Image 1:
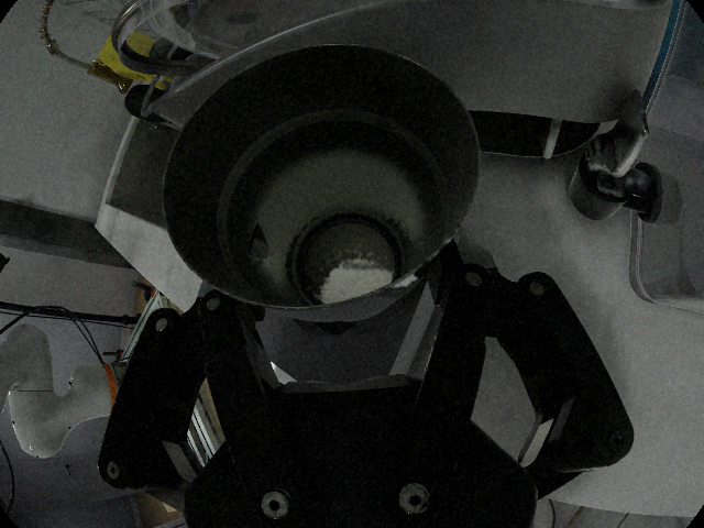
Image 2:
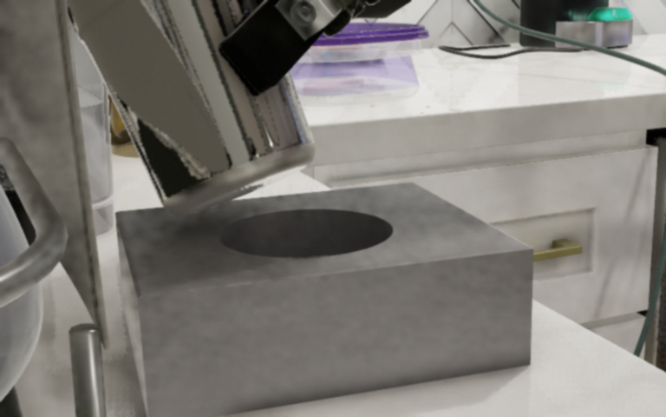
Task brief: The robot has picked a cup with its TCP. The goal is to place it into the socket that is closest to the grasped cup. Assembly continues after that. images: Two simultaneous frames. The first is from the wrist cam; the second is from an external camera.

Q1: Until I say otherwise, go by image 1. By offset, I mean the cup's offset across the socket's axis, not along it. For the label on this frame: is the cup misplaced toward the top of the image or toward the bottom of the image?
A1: Top

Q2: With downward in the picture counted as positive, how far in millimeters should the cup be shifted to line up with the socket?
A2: +13.1 mm

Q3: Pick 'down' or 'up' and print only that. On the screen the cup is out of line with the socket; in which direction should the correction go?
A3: down

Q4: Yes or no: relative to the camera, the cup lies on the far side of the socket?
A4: No

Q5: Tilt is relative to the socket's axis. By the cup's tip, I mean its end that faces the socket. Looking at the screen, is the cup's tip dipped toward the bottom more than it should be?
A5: Yes

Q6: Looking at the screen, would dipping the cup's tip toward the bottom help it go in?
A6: No

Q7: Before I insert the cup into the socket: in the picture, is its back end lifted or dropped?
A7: Lifted

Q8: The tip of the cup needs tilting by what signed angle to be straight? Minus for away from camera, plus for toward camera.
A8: +22°

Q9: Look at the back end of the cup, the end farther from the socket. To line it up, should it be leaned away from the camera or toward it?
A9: Away

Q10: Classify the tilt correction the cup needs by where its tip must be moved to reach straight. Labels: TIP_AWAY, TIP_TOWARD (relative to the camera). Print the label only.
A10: TIP_TOWARD
